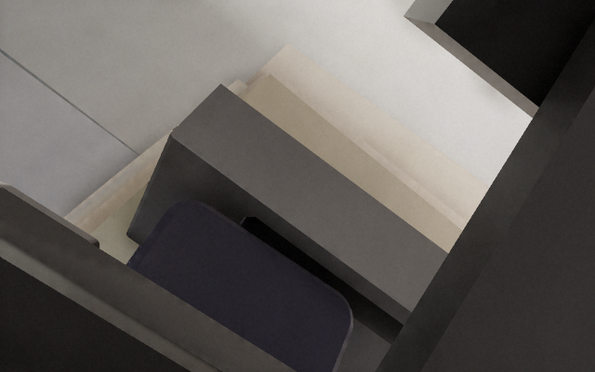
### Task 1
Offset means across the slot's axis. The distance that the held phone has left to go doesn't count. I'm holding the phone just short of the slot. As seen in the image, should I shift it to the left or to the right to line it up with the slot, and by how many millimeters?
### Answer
To the right, 22.7 mm

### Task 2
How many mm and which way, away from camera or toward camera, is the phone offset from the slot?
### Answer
5.6 mm toward the camera.

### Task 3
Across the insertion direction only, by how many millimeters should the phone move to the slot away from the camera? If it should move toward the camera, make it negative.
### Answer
+5.6 mm

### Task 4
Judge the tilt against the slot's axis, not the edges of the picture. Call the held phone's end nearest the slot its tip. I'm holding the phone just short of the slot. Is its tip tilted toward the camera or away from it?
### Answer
Toward the camera.

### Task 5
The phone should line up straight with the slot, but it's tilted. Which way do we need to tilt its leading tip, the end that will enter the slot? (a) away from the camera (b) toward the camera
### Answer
a

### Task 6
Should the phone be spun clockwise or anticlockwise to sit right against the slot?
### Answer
anticlockwise

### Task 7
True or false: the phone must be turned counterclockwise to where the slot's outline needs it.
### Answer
True

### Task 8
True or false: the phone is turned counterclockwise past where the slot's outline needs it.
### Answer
False
